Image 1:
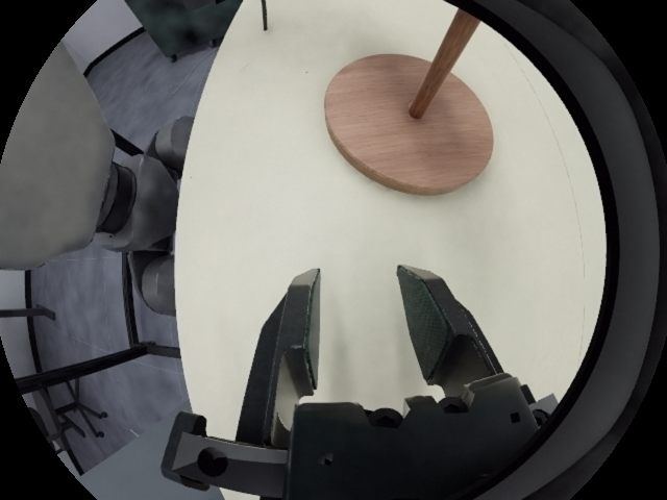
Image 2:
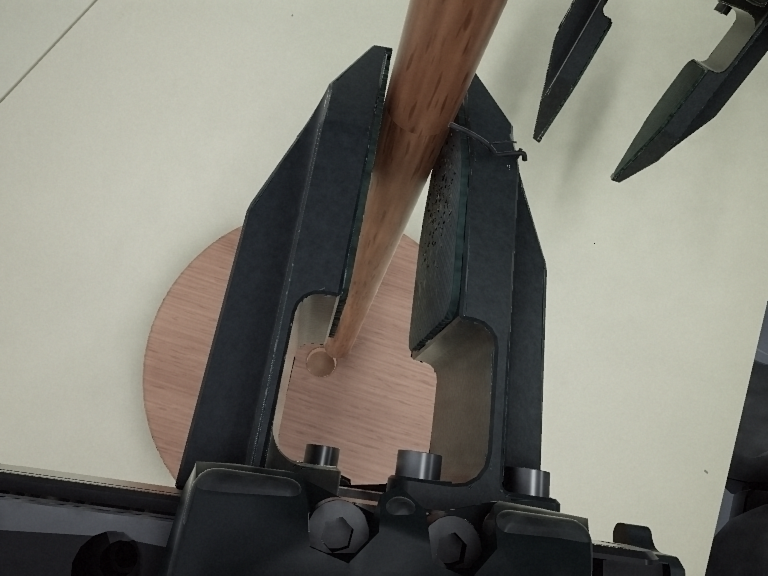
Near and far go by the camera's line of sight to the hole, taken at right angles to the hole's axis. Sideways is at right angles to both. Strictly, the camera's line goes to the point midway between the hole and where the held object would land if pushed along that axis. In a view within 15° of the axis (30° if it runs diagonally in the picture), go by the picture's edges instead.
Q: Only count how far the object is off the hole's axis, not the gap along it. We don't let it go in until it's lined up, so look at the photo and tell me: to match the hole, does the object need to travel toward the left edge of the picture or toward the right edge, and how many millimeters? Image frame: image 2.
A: Toward the left edge, 6.6 mm
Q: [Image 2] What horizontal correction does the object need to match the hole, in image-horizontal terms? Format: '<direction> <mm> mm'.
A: left 6.6 mm
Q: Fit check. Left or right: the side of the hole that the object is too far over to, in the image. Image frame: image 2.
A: Right
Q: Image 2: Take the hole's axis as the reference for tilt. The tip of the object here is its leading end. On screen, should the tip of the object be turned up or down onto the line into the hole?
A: up
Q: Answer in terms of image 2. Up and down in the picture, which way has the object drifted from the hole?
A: Up
